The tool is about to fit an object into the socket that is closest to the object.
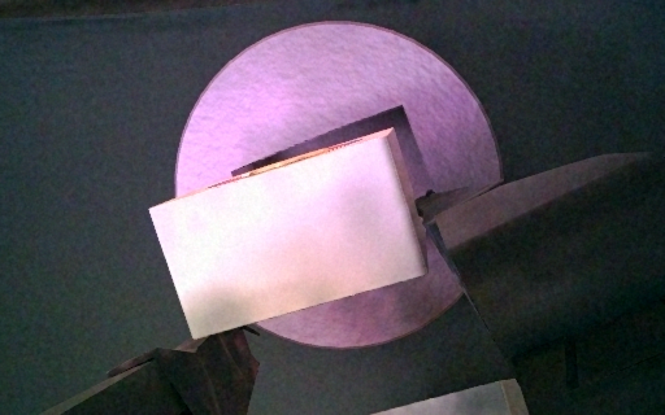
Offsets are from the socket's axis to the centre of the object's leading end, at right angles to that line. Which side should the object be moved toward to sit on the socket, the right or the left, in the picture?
right

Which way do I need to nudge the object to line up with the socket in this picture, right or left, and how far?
Right, 1.3 mm

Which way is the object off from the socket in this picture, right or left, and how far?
Left, 1.3 mm

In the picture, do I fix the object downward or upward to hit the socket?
Fix it upward in the picture.

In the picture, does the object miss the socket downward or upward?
It misses downward in the picture.

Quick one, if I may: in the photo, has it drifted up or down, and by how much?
Down, 1.1 mm

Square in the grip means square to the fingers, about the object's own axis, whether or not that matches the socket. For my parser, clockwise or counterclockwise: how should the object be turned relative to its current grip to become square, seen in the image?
counterclockwise

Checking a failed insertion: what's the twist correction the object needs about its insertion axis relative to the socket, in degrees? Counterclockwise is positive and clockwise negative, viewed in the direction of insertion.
4°

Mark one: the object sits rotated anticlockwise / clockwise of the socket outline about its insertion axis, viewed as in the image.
clockwise
